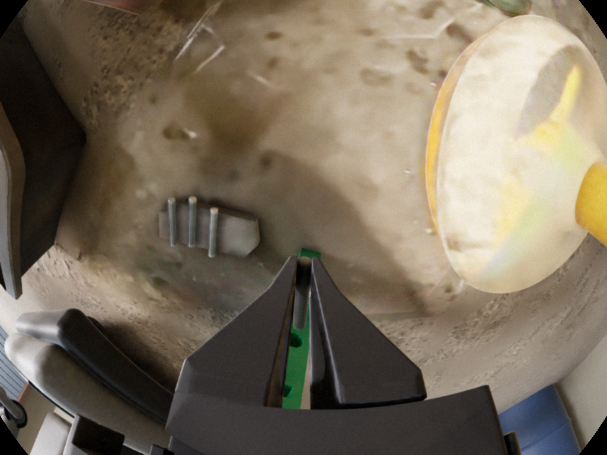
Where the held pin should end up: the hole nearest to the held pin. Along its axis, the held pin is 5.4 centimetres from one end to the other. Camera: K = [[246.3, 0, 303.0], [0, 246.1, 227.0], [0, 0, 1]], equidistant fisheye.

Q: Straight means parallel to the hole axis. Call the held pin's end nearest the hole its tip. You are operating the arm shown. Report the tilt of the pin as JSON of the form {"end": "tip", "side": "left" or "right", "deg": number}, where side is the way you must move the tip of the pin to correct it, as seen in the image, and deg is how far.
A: {"end": "tip", "side": "left", "deg": 9}
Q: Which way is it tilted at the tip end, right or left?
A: right
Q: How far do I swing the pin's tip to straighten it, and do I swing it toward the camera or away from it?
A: 6°, toward the camera
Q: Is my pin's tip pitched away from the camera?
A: Yes.
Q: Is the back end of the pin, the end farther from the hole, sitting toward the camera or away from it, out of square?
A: Toward the camera
